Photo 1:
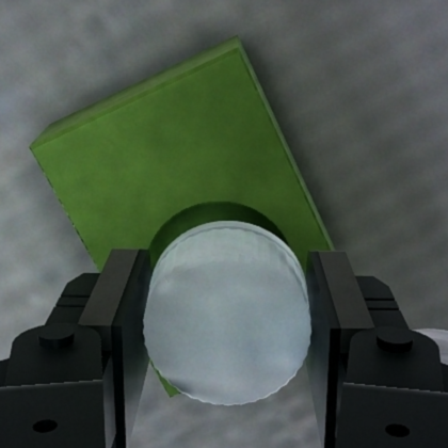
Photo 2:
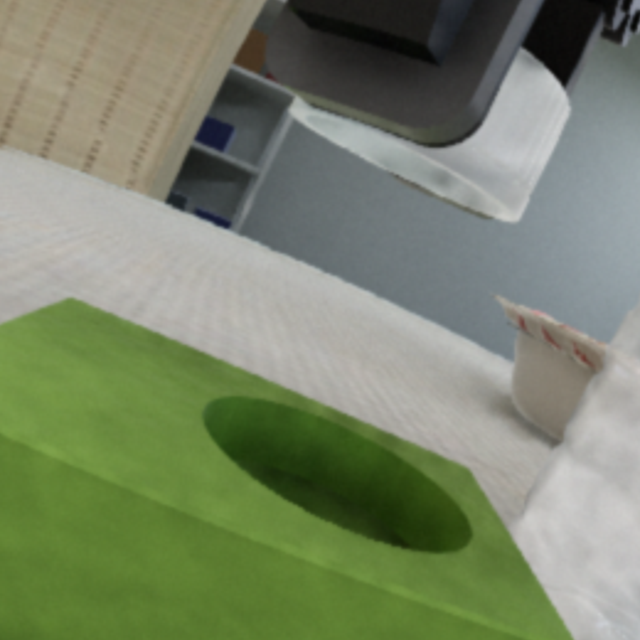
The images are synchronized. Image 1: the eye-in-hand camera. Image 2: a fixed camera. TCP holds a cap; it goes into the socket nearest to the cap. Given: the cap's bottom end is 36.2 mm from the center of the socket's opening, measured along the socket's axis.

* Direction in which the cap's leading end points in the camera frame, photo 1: [0.03, -0.35, 0.94]
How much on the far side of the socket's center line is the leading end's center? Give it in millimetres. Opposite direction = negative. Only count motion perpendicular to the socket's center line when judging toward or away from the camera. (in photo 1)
-10.5
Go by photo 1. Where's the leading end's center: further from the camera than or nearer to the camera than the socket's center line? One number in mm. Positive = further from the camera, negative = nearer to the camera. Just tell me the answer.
-10.5
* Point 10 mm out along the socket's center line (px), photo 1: x=218, y=290
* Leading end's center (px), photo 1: x=228, y=295
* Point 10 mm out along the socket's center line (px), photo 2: x=377, y=393
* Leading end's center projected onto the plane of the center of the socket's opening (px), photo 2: x=279, y=423
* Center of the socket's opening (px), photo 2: x=341, y=466
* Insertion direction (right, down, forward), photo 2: [-0.44, 0.85, 0.29]
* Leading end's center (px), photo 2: x=403, y=165
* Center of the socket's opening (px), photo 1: x=219, y=273
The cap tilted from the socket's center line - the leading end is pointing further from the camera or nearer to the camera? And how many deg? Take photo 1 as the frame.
0.7° nearer
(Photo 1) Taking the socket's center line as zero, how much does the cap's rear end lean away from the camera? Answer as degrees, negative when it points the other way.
0.7
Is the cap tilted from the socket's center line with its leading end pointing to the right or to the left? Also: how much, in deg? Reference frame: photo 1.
1.4° right
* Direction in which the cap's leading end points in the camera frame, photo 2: [-0.44, 0.84, 0.31]
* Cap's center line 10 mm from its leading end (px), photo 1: x=226, y=318
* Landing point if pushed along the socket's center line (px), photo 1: x=228, y=232
